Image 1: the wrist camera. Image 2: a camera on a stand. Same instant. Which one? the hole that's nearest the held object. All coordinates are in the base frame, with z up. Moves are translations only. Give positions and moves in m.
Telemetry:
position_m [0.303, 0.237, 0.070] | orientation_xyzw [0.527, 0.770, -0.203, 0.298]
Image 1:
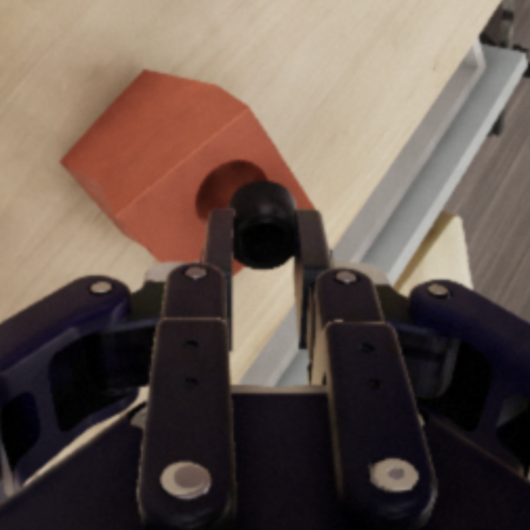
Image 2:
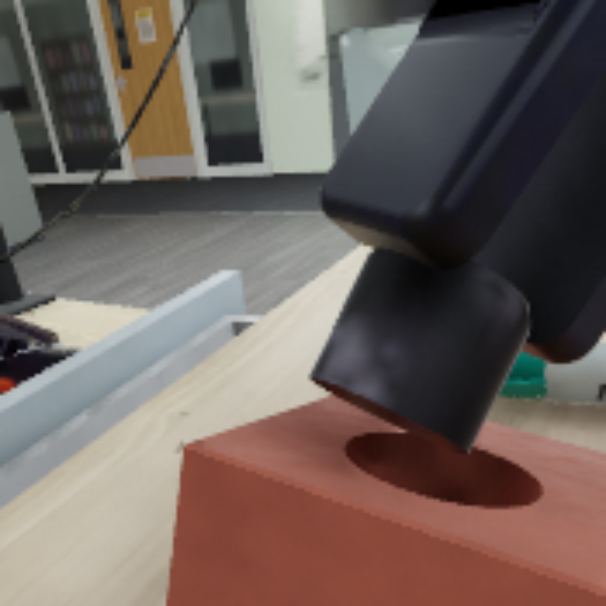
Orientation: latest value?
[0.527, 0.770, -0.203, 0.298]
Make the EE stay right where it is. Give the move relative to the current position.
[0.000, 0.000, 0.000]
